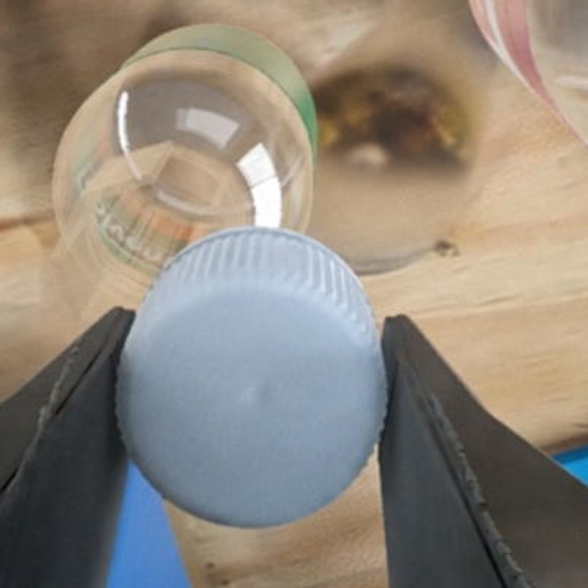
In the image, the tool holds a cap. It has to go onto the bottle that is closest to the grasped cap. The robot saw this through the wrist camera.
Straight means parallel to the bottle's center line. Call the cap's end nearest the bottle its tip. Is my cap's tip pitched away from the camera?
Yes.
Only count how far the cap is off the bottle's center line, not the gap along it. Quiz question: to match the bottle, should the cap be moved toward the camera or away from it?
Toward it
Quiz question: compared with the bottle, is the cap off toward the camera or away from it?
Away from it
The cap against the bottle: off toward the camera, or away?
away
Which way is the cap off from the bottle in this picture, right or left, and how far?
Right, 17.2 mm
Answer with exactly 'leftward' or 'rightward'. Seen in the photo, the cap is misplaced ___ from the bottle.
rightward
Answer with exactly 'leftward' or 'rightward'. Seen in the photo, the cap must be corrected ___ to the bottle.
leftward
